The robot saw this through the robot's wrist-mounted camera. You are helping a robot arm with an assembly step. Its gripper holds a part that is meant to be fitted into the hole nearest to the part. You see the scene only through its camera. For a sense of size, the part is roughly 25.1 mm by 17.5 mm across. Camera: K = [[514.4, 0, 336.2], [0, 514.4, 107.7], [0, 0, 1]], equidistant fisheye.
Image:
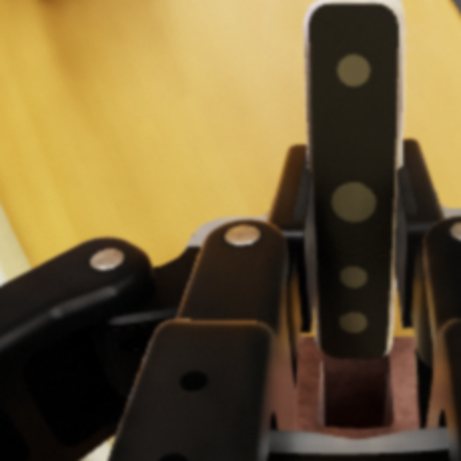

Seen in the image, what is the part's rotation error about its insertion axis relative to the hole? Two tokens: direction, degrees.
clockwise 4
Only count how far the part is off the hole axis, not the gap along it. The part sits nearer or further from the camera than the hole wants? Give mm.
Further, 8.4 mm.
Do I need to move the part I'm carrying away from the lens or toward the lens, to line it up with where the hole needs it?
I need to move it toward the lens.
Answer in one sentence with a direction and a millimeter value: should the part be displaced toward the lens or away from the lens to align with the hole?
It should be displaced 8.4 mm toward the lens.
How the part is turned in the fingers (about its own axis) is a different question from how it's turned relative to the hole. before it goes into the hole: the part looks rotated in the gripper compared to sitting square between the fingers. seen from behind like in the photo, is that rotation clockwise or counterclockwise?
clockwise
